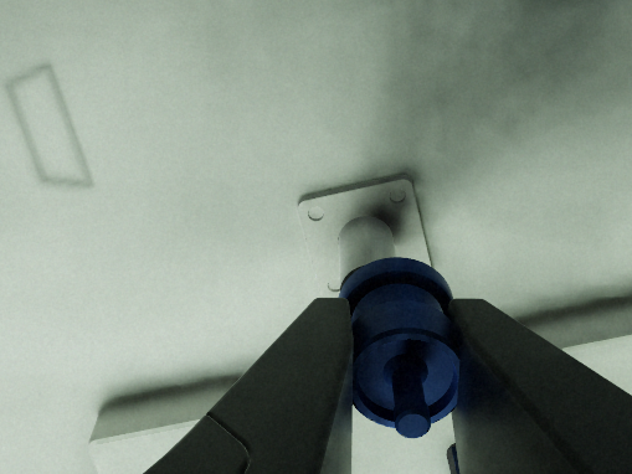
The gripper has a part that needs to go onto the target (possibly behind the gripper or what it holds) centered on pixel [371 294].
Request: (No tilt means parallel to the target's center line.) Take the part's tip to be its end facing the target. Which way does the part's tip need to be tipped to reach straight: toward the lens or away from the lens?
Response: Away from the lens, by 2°.

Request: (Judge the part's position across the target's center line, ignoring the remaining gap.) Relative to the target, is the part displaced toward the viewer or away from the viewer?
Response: Toward the viewer

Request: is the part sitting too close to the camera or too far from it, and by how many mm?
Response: too close to the camera, 1.8 mm

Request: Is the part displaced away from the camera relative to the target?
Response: No

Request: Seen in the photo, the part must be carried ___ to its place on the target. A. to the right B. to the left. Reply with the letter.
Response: B
